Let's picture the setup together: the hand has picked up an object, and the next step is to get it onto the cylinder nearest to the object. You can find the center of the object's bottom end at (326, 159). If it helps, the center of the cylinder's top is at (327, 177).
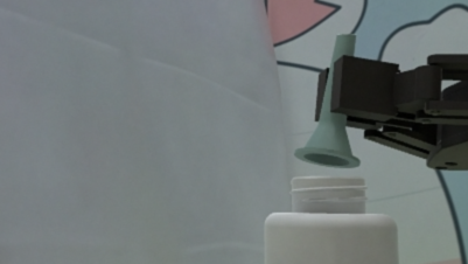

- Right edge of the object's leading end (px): (359, 164)
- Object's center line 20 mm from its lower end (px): (335, 104)
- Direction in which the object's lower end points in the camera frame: [-0.22, 0.95, -0.21]
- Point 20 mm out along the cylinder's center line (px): (325, 118)
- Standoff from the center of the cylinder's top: 5.9 mm
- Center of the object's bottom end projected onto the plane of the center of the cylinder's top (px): (327, 177)

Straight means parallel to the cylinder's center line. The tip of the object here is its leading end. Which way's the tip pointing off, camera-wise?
Toward the camera.

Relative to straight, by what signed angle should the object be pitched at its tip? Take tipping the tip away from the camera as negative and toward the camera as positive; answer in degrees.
-8°

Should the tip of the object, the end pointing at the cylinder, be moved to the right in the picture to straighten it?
Yes

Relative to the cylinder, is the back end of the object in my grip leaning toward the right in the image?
Yes
